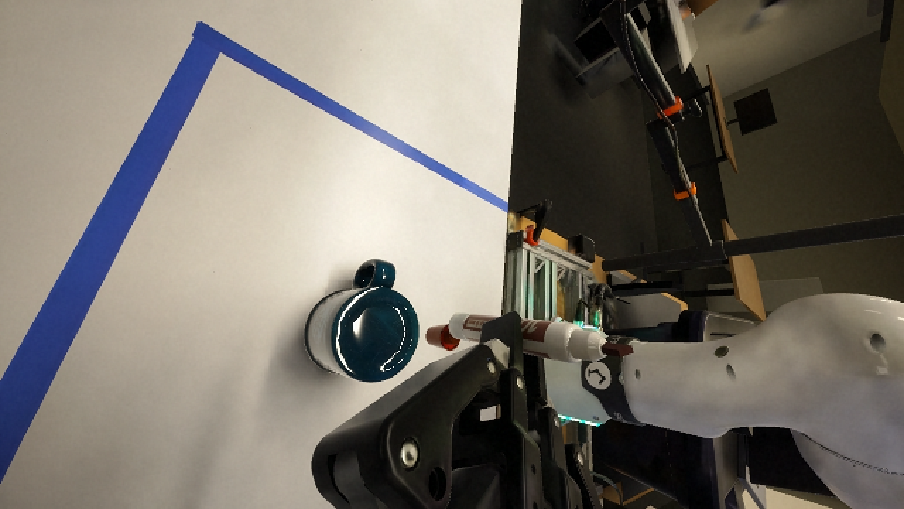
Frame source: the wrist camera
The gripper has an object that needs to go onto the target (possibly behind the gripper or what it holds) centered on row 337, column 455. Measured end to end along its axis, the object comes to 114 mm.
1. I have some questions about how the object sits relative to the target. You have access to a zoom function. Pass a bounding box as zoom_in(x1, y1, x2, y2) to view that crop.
zoom_in(420, 250, 570, 400)
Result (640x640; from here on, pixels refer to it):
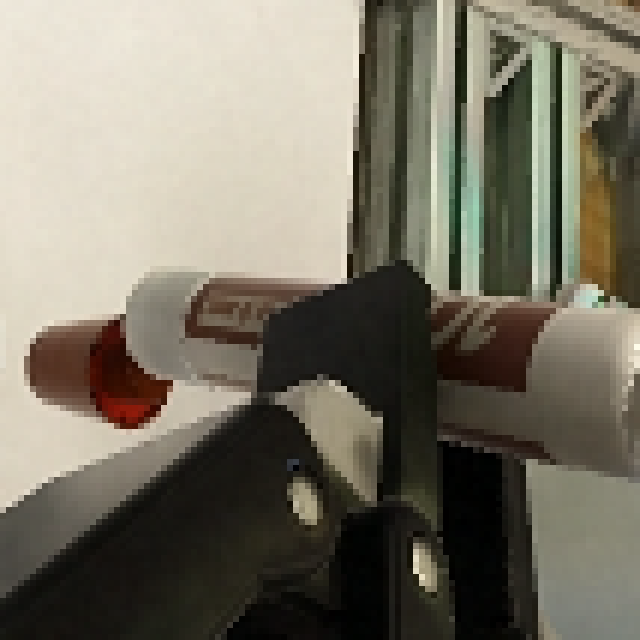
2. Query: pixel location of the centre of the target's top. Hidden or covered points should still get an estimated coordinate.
(152, 372)
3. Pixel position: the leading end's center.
(167, 321)
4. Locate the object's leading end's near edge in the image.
(122, 318)
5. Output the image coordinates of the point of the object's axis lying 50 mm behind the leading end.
(381, 354)
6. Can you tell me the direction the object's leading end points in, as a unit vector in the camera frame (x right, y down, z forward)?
[-0.54, 0.12, 0.83]
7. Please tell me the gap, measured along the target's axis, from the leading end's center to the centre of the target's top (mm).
3.1 mm
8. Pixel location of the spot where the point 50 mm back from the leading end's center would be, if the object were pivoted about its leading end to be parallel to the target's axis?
(405, 327)
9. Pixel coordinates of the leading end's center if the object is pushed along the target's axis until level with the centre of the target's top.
(156, 321)
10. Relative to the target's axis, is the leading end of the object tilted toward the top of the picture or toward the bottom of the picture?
Up
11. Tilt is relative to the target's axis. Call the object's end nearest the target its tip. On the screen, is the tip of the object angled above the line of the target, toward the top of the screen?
Yes
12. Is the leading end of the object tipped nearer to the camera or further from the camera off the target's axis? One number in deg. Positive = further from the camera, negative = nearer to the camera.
5
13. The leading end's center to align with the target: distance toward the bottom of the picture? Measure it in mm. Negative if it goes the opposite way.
8.3
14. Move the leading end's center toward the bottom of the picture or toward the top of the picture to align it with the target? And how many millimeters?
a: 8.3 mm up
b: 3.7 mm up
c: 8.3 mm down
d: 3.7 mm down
c
